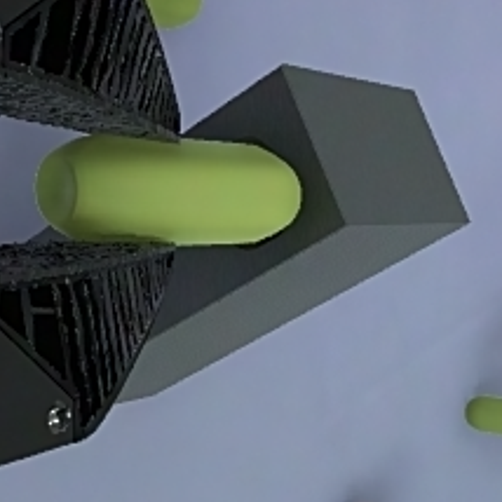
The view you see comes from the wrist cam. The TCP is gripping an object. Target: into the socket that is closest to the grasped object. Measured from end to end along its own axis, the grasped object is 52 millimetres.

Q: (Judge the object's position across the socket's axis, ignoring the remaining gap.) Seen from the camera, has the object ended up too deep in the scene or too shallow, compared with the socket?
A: Too shallow
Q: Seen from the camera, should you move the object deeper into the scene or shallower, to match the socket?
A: Deeper
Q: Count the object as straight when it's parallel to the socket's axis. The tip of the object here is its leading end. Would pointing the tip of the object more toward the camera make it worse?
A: Yes
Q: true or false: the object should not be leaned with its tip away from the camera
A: false
